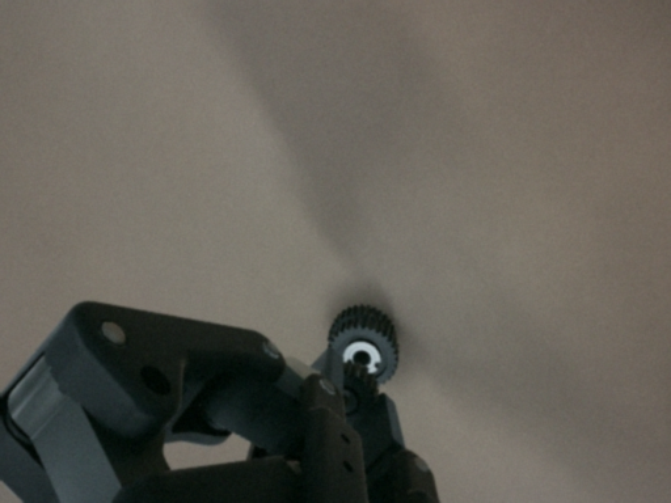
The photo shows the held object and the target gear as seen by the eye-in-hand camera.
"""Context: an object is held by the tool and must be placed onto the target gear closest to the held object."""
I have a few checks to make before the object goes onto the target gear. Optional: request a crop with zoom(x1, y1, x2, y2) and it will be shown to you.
zoom(280, 200, 500, 420)
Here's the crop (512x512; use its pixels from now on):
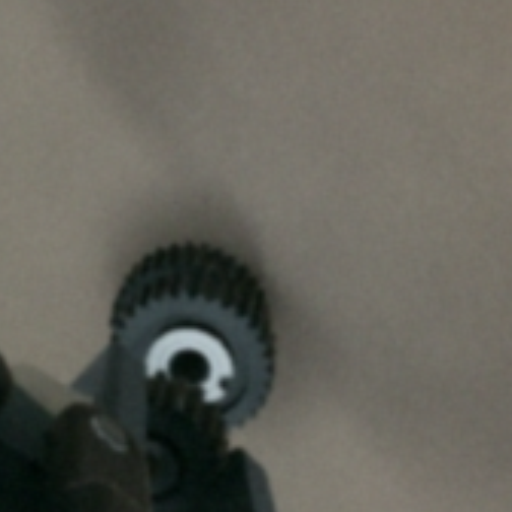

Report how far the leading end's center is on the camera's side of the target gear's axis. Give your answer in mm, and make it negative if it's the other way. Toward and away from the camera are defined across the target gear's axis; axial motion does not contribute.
10.7
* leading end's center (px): [157, 431]
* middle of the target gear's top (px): [189, 368]
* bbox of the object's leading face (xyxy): [88, 367, 228, 493]
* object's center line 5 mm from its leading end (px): [152, 449]
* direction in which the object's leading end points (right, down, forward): [0.18, -0.28, 0.94]
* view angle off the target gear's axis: 30 deg
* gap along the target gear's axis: 40.3 mm
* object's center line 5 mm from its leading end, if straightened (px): [152, 449]
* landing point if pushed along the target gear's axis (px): [188, 316]
